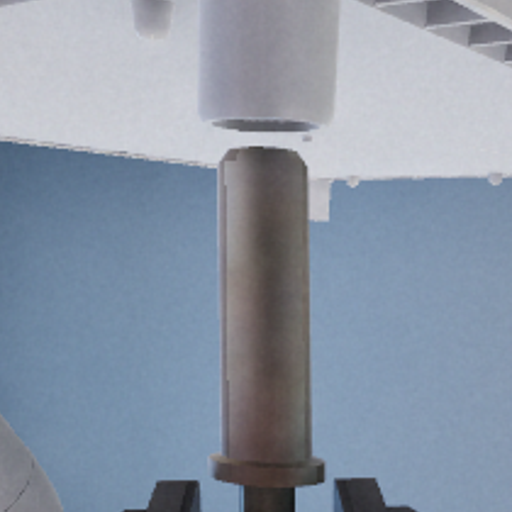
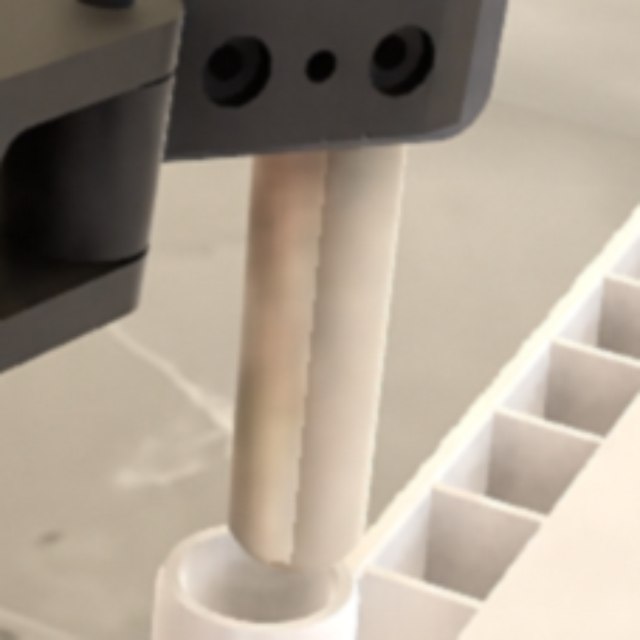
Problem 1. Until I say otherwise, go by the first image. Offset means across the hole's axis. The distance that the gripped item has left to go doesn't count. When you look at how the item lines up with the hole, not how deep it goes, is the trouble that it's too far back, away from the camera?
Yes
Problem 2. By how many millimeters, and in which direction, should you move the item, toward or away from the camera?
3 mm toward the camera
